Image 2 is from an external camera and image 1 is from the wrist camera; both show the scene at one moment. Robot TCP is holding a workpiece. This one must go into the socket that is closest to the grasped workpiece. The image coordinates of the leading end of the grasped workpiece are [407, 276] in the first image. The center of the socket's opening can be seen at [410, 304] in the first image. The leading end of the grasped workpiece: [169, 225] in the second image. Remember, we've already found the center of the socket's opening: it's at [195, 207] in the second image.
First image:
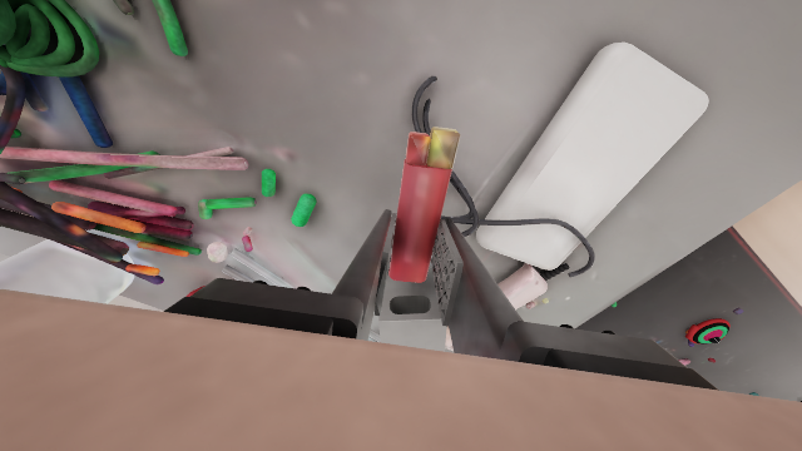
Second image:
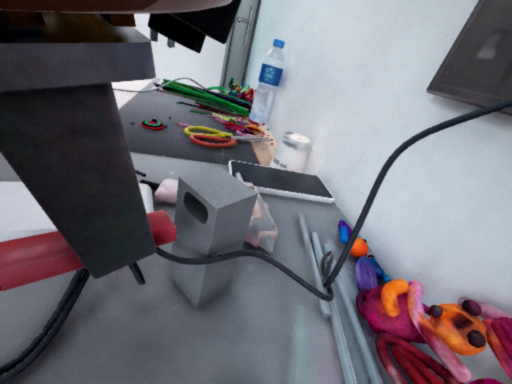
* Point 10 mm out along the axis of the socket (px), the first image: [409, 292]
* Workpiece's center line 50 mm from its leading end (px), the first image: [422, 195]
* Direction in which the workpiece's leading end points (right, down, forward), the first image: [-0.13, 0.85, 0.51]
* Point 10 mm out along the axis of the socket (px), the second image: [180, 212]
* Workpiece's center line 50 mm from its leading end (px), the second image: [53, 253]
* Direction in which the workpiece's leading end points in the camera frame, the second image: [0.76, -0.15, 0.64]
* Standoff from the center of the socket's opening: 16.8 mm
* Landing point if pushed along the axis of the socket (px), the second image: [195, 215]
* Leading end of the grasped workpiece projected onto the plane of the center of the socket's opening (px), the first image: [408, 297]
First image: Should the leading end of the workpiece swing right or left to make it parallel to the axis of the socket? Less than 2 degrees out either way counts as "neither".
Right
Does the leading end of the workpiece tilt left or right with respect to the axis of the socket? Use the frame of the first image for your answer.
Left
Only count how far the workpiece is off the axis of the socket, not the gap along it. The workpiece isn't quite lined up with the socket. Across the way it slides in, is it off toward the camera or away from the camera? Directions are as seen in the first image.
away
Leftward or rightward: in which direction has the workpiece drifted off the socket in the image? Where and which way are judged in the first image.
Leftward
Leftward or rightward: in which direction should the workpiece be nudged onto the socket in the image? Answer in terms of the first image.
Rightward
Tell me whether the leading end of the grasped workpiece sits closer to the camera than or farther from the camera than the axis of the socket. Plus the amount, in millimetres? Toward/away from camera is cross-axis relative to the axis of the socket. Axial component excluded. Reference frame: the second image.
Farther, 3.2 mm
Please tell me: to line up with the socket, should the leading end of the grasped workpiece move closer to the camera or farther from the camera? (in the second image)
Closer
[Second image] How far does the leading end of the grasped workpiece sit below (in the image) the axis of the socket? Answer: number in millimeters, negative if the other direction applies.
4.5
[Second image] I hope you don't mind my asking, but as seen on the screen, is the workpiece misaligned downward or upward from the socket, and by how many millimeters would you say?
Downward, 4.5 mm
